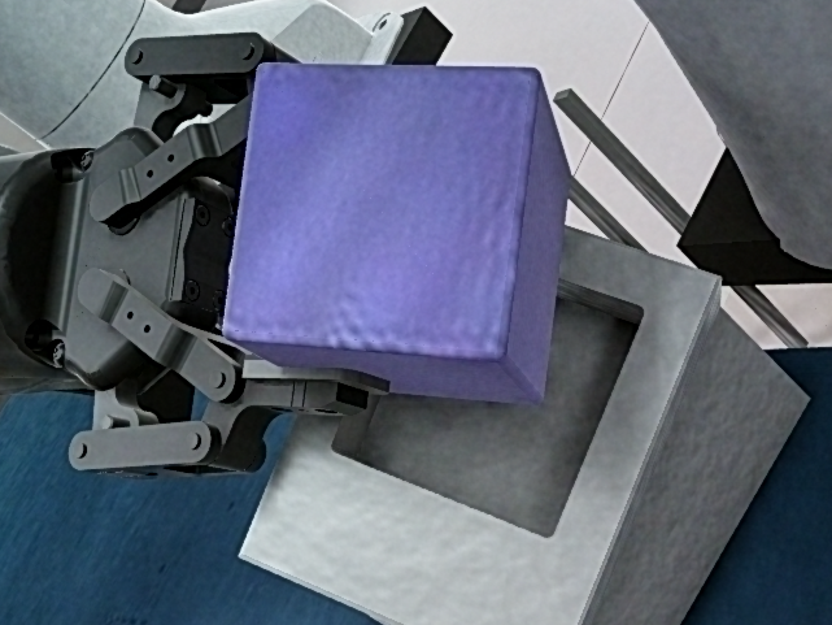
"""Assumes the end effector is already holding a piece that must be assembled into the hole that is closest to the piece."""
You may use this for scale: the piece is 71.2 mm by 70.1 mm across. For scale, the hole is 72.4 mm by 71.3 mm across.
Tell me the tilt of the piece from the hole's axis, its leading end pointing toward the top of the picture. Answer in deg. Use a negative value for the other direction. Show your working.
Leading end at (439,279)
50 mm back along its center line: (398,231)
If it were straight, that would be at (397,229)
The difference has a component of 1.8 px toward the bottom of the picture
At about 3.82 px/mm, that's 1.8 / 3.82 = 0.5 mm
Its back end leans asin(0.5 / 50) = 1° that way, so its leading end points toward the top of the picture
Answer: 1

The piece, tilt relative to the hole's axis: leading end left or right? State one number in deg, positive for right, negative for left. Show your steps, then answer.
Leading end at (439,279)
50 mm back along its center line: (398,231)
If it were straight, that would be at (397,229)
The difference has a component of 0.9 px right
At about 3.8 px/mm, that's 0.9 / 3.8 = 0.2 mm
Its back end leans asin(0.2 / 50) = 0° that way
Answer: 0

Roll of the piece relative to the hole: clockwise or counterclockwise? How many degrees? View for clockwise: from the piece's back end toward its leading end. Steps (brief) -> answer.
Across its leading end, its midline runs from (425,396) to (453,164)
Matched to the hole, that would run from (395,389) to (483,169)
So it's rolled about 15° counterclockwise
Answer: counterclockwise, 15°

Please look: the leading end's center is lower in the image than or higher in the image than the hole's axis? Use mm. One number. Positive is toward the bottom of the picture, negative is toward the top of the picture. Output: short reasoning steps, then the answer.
Leading end at (439,279), hole at (483,381)
Gap along the axis ≈ 1.3 mm
Pushed straight in, it lands at (440,280)
Its miss has a component of 102.8 px toward the top of the picture
Scale that way ≈ 3.34 px/mm
Offset = 102.8 / 3.34 = 30.8 mm
Answer: -30.8

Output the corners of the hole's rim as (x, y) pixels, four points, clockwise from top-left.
(417,229), (646,308), (552,540), (329,450)

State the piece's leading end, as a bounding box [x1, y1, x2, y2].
[311, 159, 571, 406]

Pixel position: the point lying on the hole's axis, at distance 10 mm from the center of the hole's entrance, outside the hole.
(477,375)

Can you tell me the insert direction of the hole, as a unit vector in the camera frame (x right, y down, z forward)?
[0.24, 0.09, 0.97]

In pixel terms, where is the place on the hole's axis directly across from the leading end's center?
(482,380)

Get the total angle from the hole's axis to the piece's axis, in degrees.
1°
